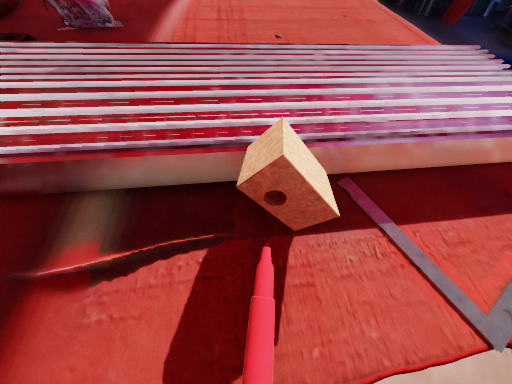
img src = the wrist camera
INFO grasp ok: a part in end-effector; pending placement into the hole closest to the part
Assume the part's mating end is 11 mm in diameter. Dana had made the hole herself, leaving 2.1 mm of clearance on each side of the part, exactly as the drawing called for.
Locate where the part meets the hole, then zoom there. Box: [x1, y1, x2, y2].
[180, 190, 330, 340]
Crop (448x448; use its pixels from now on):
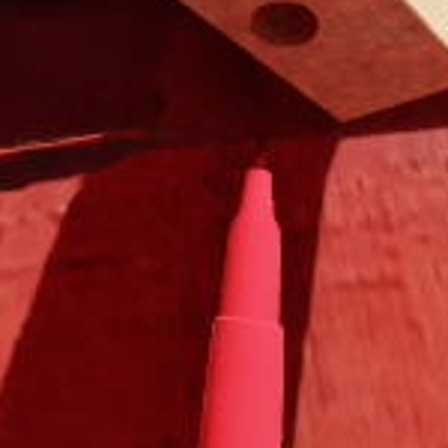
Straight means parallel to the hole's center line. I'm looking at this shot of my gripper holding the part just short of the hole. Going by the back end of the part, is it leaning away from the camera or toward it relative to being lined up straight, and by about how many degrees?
Away from the camera, 5°
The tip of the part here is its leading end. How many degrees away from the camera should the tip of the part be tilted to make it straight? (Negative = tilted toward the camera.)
5°
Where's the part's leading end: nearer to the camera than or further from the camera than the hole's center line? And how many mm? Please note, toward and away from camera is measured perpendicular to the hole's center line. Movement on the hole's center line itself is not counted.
Further, 7.3 mm
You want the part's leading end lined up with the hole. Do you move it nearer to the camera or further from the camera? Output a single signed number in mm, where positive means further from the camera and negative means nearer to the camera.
-7.3
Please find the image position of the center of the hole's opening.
(283, 25)
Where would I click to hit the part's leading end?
(261, 132)
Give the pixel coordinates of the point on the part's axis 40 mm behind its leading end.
(243, 396)
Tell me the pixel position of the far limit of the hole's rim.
(282, 47)
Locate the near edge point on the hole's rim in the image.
(285, 1)
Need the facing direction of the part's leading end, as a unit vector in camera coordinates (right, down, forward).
[0.11, -0.78, 0.62]
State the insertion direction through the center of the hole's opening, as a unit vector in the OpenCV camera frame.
[0.11, -0.72, 0.69]
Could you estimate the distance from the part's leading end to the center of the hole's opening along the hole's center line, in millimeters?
22.3 mm
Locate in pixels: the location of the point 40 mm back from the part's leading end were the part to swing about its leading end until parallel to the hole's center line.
(243, 395)
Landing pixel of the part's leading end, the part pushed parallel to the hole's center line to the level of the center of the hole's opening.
(267, 45)
